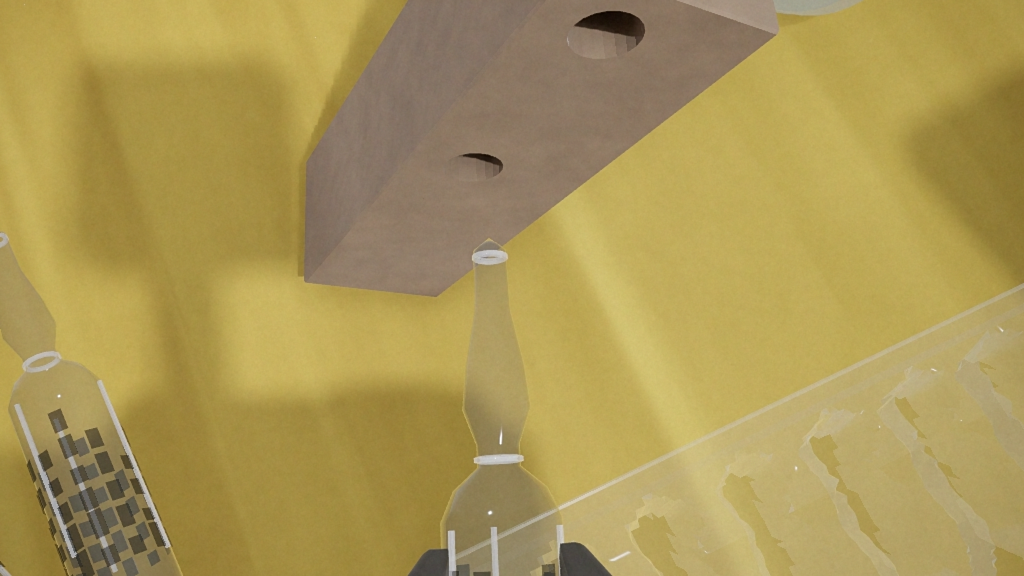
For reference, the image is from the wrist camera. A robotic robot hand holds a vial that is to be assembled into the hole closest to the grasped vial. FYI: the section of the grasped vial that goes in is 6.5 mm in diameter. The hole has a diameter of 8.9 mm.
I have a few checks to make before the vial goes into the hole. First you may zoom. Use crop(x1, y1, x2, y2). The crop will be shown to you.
crop(230, 120, 660, 550)
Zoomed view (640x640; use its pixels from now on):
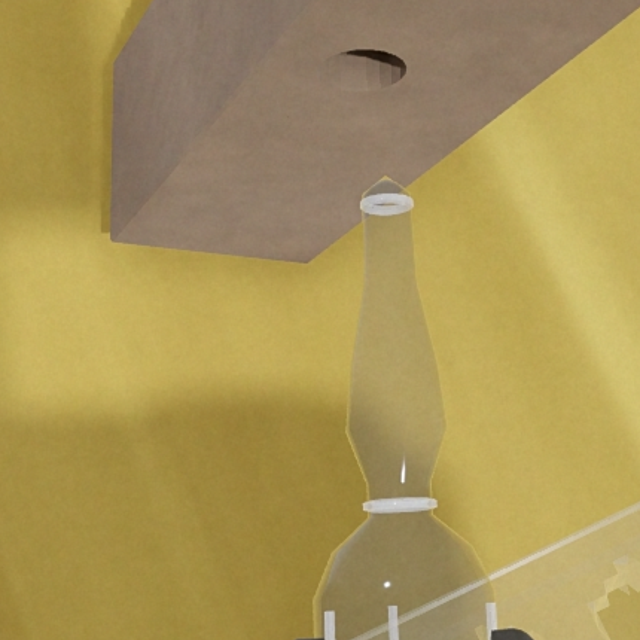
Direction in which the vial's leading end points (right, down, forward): [-0.05, -0.96, 0.26]

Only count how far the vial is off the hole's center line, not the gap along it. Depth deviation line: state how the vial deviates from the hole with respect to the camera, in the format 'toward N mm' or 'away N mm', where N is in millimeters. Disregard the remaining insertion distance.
away 3.6 mm

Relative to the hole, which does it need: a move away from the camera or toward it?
toward
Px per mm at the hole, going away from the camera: 4.8

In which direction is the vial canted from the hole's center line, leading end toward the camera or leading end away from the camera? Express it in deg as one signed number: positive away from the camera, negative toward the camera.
-4

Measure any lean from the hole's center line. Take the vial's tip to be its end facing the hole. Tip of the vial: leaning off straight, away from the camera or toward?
Toward
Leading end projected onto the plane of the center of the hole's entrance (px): (380, 87)

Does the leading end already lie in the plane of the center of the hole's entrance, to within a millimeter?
No

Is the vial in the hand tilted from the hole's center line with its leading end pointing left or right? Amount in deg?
Right, 1°
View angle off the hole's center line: 62°
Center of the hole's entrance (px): (361, 71)
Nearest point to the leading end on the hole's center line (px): (366, 161)
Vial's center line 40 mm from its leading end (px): (404, 595)
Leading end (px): (385, 175)
